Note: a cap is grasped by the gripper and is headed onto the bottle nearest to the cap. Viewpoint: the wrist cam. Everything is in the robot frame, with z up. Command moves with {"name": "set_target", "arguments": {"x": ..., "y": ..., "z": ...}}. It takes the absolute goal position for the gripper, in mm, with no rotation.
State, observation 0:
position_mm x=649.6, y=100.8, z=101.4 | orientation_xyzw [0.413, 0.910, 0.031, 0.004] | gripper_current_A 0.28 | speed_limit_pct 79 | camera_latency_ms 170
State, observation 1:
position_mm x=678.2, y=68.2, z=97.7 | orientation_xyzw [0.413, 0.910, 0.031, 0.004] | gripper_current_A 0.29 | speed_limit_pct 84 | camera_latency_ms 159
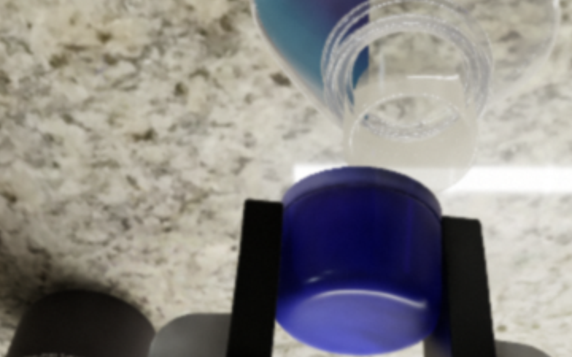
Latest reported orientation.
[0.413, 0.910, 0.031, 0.004]
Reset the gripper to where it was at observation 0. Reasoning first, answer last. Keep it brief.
Now at x=678.2, y=68.2, z=97.7
Move by x=-28.6, y=32.6, z=3.7
x: 678.2 - 28.6 = 649.6
y: 68.2 + 32.6 = 100.8
z: 97.7 + 3.7 = 101.4
Final answer: {"name": "set_target", "arguments": {"x": 649.6, "y": 100.8, "z": 101.4}}
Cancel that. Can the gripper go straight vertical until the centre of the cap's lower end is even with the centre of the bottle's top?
{"name": "set_target", "arguments": {"x": 678.2, "y": 68.2, "z": 91.3}}
